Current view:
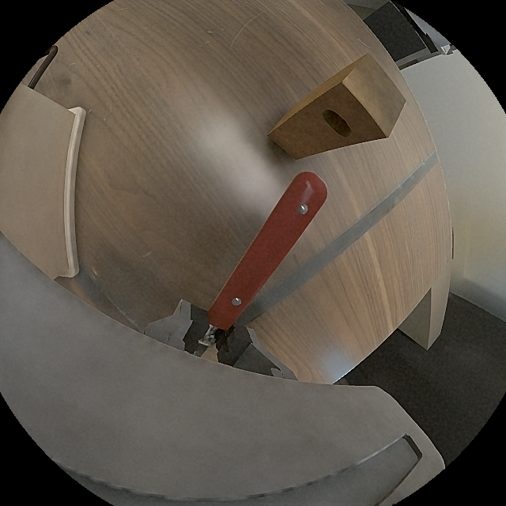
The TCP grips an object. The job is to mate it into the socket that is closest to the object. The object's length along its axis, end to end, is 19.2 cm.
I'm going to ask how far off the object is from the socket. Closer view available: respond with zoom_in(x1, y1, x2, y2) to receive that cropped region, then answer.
zoom_in(160, 30, 420, 290)
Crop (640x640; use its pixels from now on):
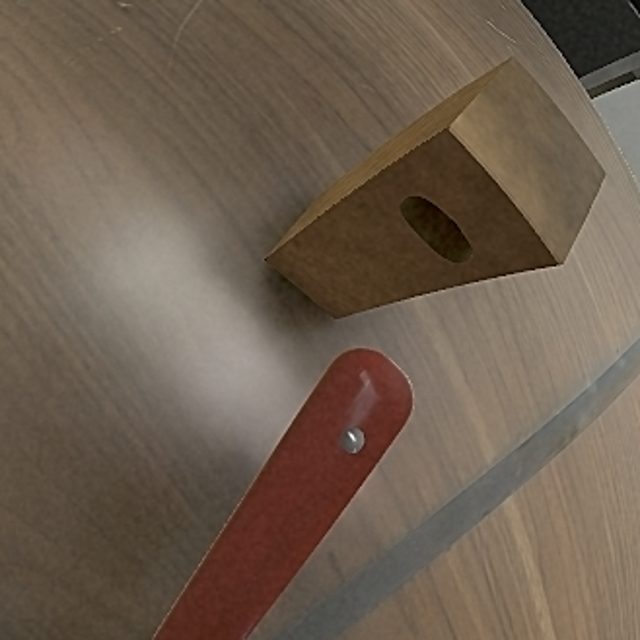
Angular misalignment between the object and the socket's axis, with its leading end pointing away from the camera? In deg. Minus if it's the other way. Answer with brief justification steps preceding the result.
If it were straight, the object would be seen about 67° from end-on
It's seen about 71° from end-on
Its back end leans 71 - 67 = 4° farther from the camera, so its leading end points closer to the camera
=> -4
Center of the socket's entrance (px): (437,230)
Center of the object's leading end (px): (389,362)
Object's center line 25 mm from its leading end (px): (313,475)
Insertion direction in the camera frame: [0.57, -0.81, -0.10]
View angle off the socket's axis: 51°
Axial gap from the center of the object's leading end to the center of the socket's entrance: 33.5 mm
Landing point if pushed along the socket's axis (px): (468,245)
